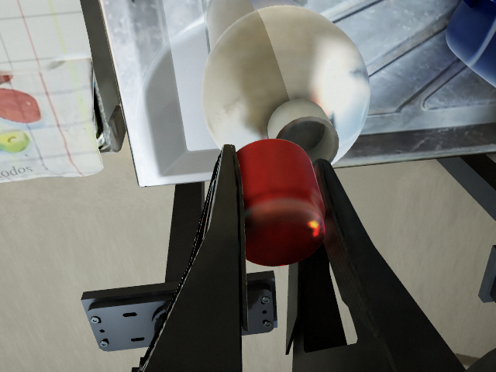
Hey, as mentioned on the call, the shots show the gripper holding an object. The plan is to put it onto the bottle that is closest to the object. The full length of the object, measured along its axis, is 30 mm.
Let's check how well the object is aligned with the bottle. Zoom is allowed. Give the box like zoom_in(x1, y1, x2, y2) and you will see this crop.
zoom_in(160, 50, 400, 290)
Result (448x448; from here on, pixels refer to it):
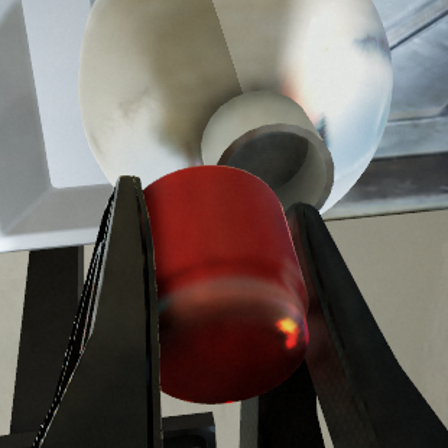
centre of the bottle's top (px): (273, 181)
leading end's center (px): (201, 224)
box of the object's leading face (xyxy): [120, 160, 281, 281]
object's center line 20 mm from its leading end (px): (217, 310)
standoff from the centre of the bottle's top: 8.3 mm
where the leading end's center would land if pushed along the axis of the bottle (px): (196, 202)
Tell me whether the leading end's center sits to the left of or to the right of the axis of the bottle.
left
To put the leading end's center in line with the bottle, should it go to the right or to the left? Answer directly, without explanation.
right
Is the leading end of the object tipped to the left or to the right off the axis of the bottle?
right
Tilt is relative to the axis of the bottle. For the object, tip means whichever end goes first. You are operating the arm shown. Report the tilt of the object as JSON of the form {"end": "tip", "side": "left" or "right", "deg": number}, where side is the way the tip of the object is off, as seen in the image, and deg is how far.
{"end": "tip", "side": "right", "deg": 4}
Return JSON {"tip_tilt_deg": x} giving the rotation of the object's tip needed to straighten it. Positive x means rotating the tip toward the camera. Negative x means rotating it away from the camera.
{"tip_tilt_deg": -12}
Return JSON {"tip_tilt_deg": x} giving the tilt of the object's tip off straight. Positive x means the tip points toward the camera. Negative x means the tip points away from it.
{"tip_tilt_deg": 12}
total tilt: 13°
